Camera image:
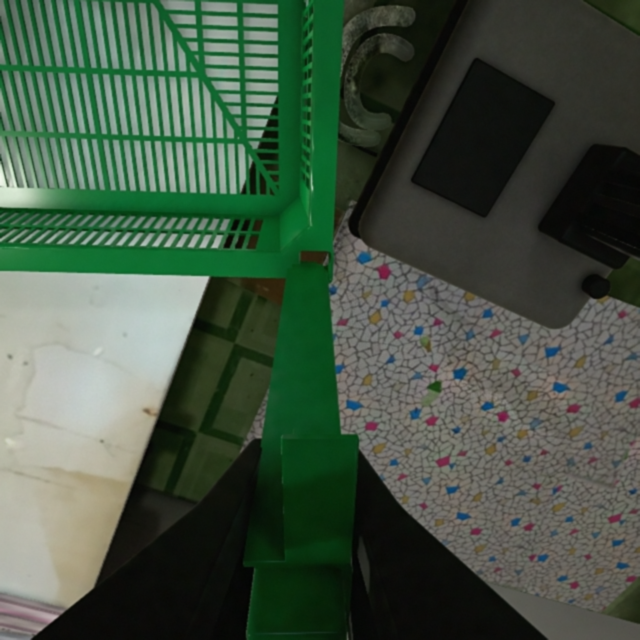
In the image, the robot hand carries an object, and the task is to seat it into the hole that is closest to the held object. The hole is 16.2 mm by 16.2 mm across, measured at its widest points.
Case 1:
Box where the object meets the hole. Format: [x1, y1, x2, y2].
[270, 230, 370, 330]
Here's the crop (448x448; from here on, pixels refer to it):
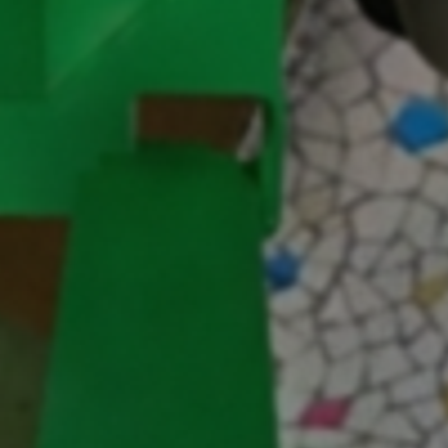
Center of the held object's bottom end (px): (170, 217)
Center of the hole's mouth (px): (200, 162)
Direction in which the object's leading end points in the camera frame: [-0.01, -0.44, 0.90]
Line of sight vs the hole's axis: 18 degrees
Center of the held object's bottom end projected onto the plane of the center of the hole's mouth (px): (170, 199)
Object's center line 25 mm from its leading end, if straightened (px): (167, 302)

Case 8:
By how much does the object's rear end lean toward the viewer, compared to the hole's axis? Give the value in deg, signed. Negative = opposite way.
-1

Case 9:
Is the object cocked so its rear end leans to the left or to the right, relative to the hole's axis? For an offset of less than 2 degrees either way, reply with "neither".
neither

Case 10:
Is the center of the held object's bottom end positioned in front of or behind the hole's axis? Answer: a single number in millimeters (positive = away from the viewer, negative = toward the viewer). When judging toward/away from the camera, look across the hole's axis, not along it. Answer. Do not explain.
5

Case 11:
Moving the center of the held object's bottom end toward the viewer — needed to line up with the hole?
Yes
